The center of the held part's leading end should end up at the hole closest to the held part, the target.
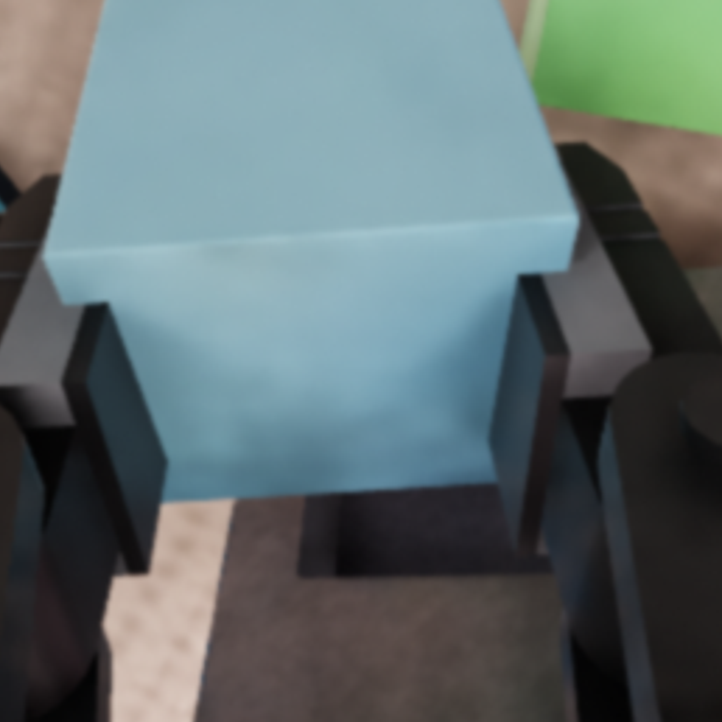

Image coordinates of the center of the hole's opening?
(456, 440)
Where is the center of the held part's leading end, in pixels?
(326, 348)
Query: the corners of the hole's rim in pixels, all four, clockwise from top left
(321, 346), (587, 327), (644, 572), (295, 578)
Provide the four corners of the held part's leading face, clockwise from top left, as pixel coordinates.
(176, 244), (461, 225), (519, 482), (152, 505)
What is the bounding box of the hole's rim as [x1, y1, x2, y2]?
[295, 327, 644, 578]
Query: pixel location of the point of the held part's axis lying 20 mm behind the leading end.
(317, 220)
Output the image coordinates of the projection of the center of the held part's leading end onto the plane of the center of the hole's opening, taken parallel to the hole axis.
(355, 468)
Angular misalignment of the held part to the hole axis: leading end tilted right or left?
Left
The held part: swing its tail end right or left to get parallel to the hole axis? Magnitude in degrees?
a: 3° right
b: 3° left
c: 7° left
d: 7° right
c
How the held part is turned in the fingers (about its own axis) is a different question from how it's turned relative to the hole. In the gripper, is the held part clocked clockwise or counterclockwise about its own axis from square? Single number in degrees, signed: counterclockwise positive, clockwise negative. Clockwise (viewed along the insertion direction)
1
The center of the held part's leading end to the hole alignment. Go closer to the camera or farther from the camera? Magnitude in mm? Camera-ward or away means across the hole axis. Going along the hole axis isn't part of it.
1.6 mm farther
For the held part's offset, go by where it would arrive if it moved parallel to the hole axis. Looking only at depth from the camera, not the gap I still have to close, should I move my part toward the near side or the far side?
Toward the far side.
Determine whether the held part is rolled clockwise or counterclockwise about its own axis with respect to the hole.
Counterclockwise
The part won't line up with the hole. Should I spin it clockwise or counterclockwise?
Spin it 6° clockwise.
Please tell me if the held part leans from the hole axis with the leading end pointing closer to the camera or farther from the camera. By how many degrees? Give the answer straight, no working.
10° farther
